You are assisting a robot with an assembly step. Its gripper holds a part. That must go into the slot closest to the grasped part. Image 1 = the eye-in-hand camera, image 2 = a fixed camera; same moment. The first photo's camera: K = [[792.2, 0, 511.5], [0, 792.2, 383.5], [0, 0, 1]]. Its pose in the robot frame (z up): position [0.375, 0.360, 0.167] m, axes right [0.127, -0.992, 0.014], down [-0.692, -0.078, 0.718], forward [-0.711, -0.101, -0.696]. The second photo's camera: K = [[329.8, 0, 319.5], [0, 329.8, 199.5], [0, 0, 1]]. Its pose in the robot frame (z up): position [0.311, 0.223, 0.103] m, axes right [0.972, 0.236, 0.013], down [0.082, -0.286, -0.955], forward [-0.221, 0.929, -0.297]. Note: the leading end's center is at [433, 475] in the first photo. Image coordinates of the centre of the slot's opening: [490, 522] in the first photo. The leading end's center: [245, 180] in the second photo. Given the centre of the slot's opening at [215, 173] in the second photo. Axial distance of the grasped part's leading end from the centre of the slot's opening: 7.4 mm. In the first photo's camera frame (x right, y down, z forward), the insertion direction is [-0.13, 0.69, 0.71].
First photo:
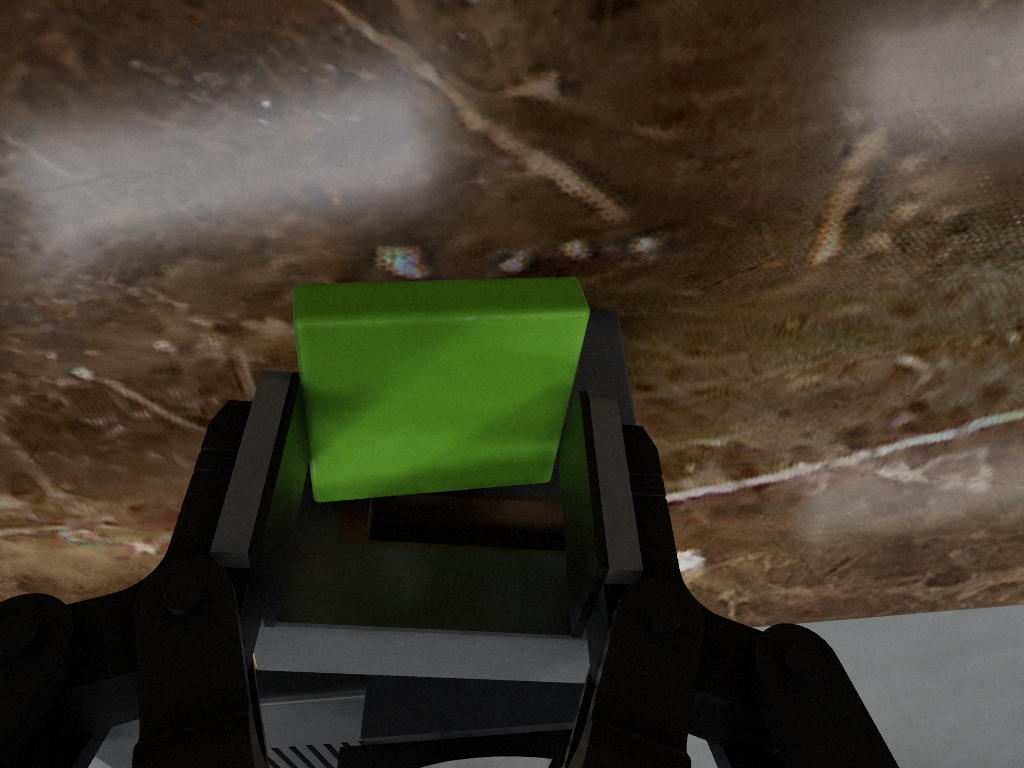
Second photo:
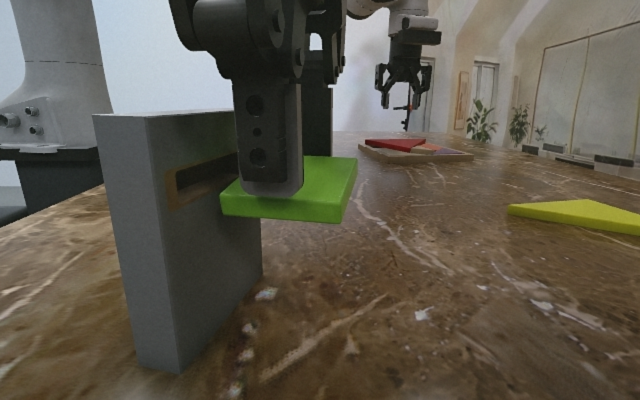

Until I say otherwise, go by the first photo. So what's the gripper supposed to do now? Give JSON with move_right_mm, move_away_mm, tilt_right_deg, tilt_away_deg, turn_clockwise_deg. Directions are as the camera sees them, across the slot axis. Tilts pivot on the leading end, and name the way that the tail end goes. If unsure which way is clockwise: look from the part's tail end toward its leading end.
{"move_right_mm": 13.1, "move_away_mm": -4.6, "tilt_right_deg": 0, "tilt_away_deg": 1, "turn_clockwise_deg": 10}
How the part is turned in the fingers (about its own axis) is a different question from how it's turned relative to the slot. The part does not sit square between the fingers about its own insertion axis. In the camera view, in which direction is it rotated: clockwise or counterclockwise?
Counterclockwise
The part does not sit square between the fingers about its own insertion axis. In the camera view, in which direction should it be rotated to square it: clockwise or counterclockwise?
Clockwise
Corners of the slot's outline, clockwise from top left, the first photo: [371, 491], [605, 506], [611, 553], [365, 539]
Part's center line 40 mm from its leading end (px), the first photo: [444, 333]
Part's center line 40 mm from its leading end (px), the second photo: [331, 186]
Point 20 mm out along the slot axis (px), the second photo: [259, 176]
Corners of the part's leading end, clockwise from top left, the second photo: [217, 194], [263, 153], [266, 170], [221, 216]
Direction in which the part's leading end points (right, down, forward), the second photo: [-0.97, -0.07, 0.22]
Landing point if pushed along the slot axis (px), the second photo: [230, 179]
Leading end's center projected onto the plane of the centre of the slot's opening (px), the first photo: [431, 496]
